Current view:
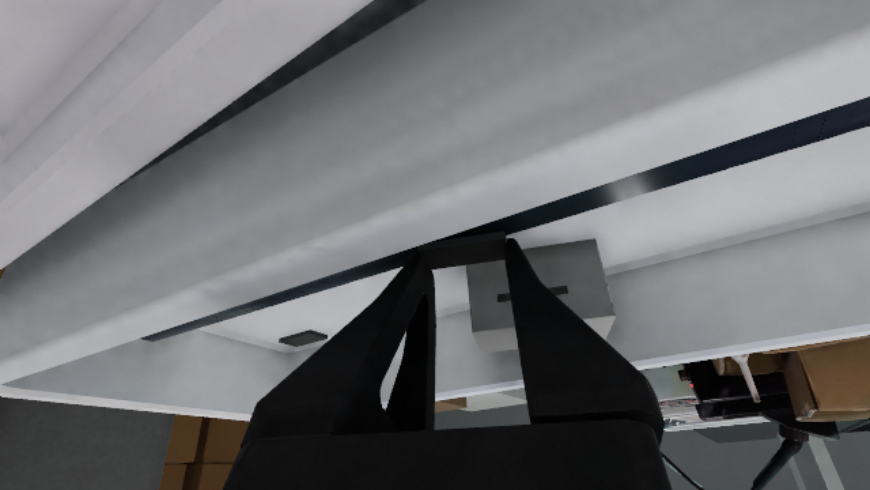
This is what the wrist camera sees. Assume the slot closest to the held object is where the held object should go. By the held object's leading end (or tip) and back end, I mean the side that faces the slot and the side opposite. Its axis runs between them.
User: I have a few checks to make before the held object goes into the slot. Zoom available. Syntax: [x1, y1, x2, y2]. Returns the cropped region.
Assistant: [320, 190, 570, 440]
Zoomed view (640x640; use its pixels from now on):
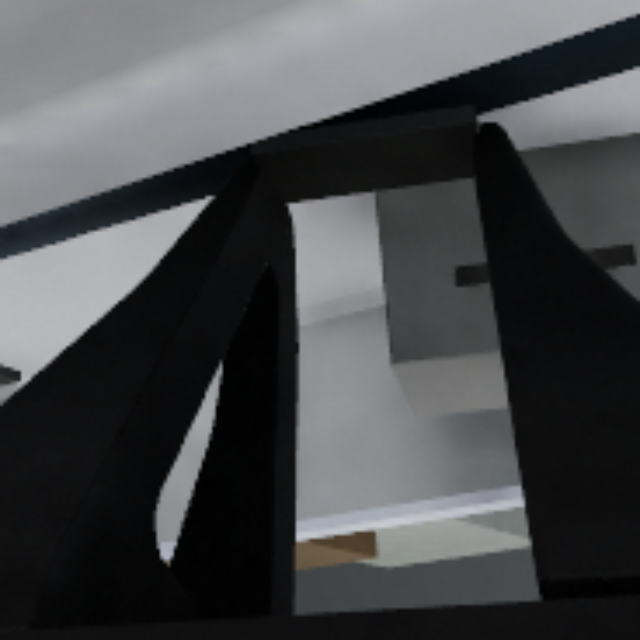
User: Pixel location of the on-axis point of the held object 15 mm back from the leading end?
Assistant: (361, 129)
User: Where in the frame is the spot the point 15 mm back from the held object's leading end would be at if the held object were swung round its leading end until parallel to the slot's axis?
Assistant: (363, 129)
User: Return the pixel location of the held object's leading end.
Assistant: (381, 182)
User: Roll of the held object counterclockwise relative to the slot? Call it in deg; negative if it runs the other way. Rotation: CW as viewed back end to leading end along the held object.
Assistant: -1
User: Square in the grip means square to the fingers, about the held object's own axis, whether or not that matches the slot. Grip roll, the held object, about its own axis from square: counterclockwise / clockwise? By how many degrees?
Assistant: counterclockwise, 1 degree
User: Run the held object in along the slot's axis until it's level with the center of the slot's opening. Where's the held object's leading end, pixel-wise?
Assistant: (416, 284)
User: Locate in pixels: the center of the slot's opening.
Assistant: (542, 266)
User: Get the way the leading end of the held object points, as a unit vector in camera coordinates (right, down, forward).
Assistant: [0.23, 0.46, 0.86]
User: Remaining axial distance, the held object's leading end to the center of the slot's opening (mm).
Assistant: 38.7 mm
